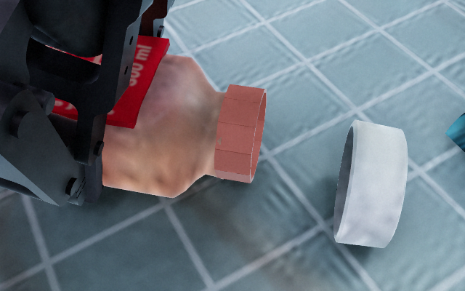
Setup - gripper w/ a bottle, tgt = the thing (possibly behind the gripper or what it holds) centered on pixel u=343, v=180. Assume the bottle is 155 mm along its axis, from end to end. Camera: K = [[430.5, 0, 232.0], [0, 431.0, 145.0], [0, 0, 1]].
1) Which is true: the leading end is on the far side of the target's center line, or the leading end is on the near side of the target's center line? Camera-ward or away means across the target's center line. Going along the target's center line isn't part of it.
Far side
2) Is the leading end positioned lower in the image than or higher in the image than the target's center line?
Higher
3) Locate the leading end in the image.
(259, 135)
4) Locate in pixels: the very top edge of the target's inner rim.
(351, 125)
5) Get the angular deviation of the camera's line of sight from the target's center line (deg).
84°
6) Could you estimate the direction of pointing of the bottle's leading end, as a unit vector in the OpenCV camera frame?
[0.98, 0.16, -0.15]
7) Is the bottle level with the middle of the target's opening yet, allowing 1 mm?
No
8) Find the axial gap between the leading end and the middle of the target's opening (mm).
32 mm
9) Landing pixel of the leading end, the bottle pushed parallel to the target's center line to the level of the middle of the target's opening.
(345, 148)
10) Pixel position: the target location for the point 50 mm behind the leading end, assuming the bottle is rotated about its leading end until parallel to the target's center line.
(135, 117)
